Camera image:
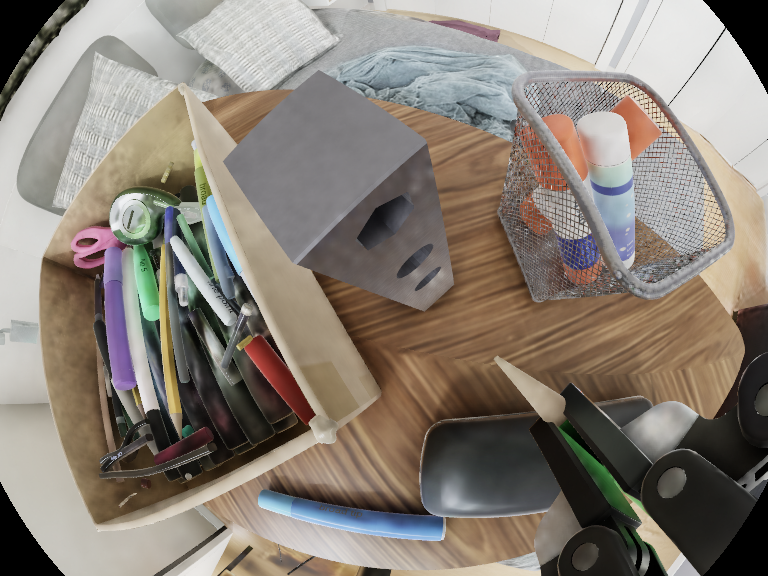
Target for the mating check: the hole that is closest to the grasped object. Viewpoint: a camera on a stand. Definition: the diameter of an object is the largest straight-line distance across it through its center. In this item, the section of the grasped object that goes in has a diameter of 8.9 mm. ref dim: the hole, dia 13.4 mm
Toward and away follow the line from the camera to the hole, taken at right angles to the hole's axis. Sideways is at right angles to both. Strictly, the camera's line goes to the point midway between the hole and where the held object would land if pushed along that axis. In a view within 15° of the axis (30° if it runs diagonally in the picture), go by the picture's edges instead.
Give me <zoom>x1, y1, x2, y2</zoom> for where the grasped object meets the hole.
<zoom>310, 210, 600, 500</zoom>
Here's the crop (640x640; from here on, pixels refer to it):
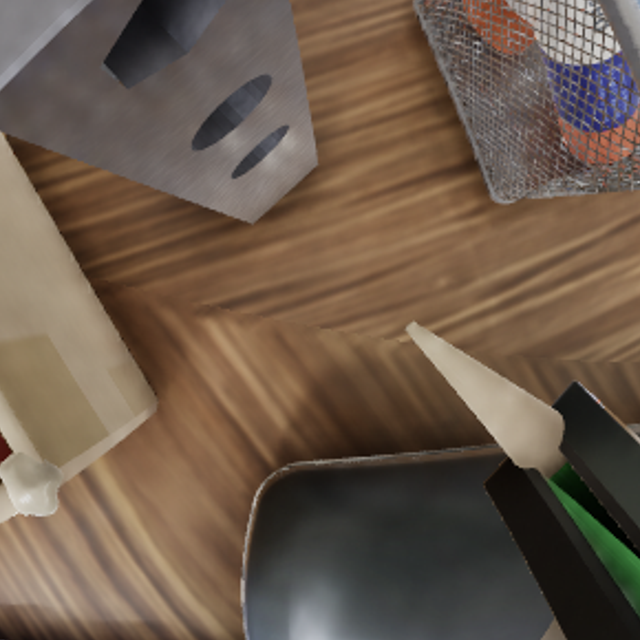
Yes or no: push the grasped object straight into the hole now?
No. Swing the grasped object's back end 8 degrees to the left and 3 degrees further from the camera, pivoting on its leading end. Then guide it straight in.
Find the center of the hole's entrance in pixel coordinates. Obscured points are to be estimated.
(232, 113)
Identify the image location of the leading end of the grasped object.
(408, 325)
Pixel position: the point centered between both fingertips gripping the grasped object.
(572, 462)
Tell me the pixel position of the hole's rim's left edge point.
(192, 150)
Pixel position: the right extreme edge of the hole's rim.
(272, 76)
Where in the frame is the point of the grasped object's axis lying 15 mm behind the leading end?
(499, 404)
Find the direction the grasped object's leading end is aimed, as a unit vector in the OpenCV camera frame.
[-0.71, -0.62, 0.33]
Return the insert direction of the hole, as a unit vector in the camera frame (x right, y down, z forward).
[-0.64, -0.73, 0.26]
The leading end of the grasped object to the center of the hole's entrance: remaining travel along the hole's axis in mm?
33.4 mm
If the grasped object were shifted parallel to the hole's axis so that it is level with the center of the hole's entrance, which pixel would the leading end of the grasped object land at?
(223, 119)
